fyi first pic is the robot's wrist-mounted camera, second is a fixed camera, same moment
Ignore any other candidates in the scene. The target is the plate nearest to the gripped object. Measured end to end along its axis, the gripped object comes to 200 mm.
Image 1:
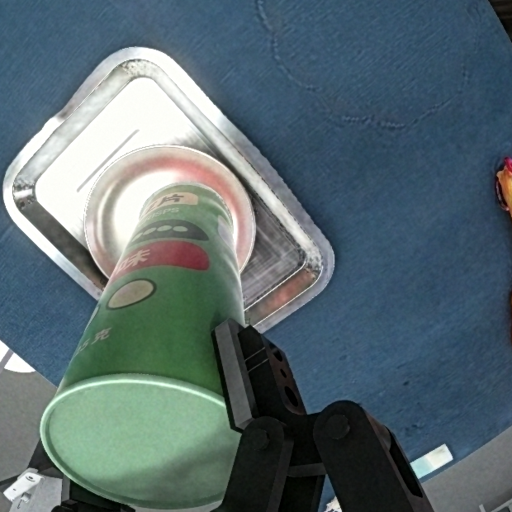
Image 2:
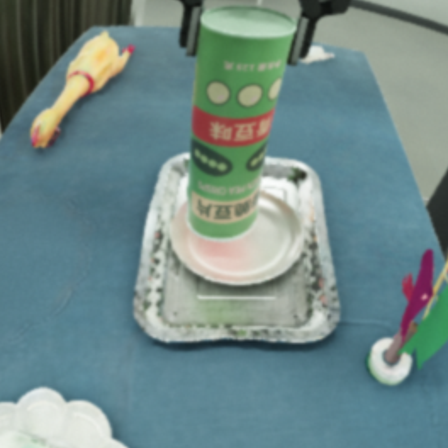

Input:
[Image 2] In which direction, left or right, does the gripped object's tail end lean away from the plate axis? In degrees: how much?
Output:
left, 1 deg
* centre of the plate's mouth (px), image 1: (167, 232)
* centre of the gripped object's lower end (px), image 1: (186, 227)
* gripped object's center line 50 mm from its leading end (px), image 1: (181, 254)
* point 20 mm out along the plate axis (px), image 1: (163, 242)
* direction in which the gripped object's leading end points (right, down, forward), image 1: [0.04, -0.40, 0.91]
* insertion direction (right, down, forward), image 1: [0.06, -0.42, 0.91]
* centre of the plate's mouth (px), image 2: (237, 229)
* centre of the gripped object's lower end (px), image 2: (221, 217)
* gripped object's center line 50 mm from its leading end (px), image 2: (224, 177)
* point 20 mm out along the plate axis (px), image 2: (240, 214)
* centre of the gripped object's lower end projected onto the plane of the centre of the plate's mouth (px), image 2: (220, 225)
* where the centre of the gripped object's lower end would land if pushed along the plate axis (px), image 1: (187, 221)
